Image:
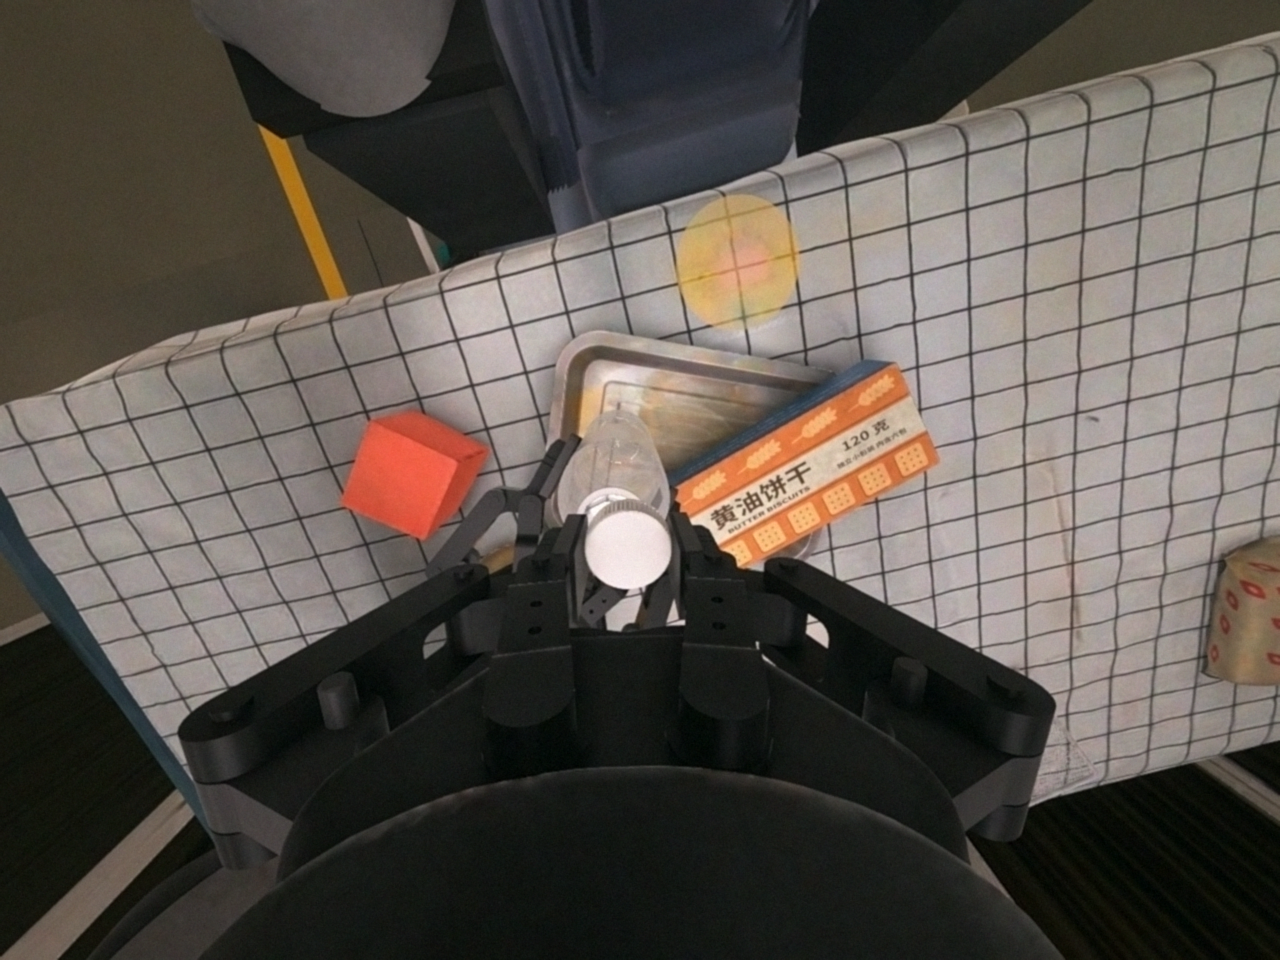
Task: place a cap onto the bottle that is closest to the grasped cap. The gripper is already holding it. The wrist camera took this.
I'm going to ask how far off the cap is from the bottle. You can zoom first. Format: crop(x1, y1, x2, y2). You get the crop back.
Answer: crop(560, 450, 720, 610)
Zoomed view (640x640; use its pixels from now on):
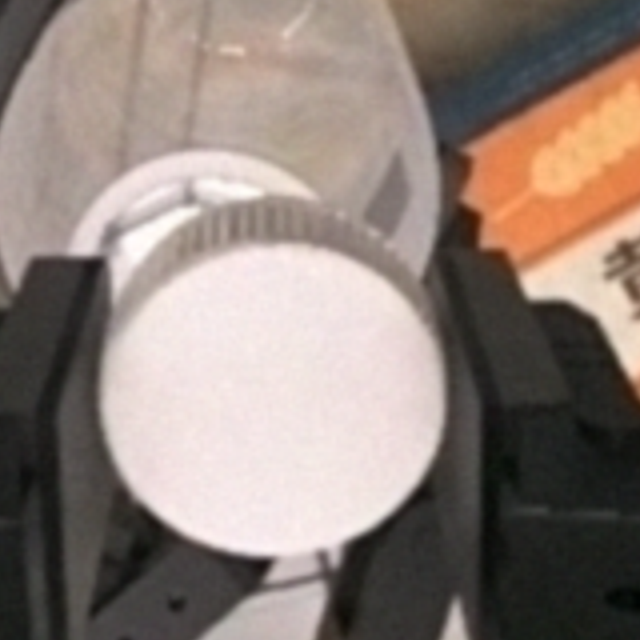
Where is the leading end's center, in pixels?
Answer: (272, 348)
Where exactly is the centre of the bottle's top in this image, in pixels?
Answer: (196, 327)
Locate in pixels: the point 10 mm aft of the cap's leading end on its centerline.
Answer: (273, 394)
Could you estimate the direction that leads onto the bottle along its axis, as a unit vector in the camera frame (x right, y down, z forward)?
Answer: [-0.04, -0.26, 0.97]
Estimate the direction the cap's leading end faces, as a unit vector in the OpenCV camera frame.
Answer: [-0.03, -0.26, 0.96]
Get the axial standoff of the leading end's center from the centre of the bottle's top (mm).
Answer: 13.6
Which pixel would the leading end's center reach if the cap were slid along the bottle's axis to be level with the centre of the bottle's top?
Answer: (271, 294)
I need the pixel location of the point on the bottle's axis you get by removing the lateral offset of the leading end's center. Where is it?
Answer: (192, 384)
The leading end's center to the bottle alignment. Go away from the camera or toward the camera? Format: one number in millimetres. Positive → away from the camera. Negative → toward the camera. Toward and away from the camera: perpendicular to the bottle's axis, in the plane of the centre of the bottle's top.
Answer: 3.6
